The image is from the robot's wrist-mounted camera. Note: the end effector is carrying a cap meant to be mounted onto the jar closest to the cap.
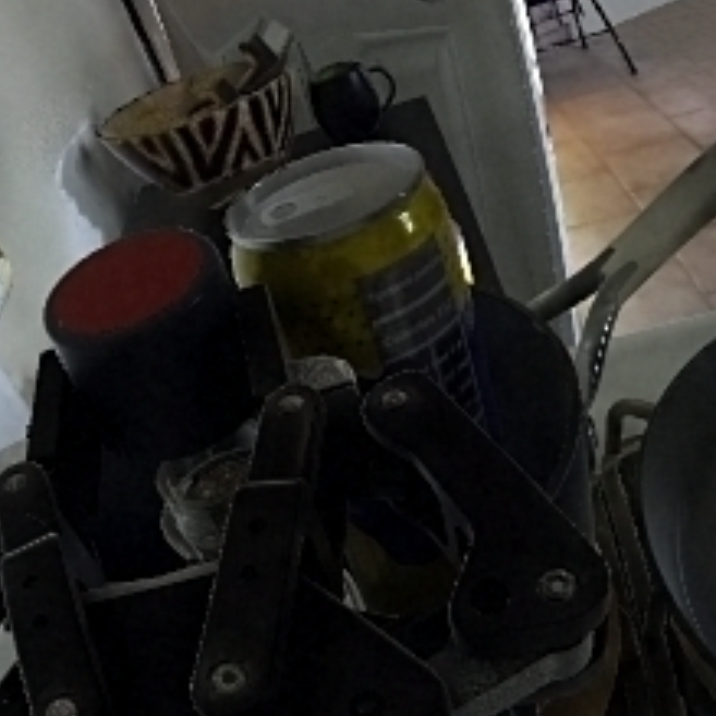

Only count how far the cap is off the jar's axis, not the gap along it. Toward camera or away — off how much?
2.8 mm toward the camera.
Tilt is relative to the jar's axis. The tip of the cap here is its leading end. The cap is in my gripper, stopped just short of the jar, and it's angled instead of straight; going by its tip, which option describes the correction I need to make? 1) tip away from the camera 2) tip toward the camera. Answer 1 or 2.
2
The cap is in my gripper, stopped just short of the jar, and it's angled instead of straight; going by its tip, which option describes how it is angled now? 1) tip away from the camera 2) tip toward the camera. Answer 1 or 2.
1
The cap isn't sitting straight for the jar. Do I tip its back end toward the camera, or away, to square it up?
Away
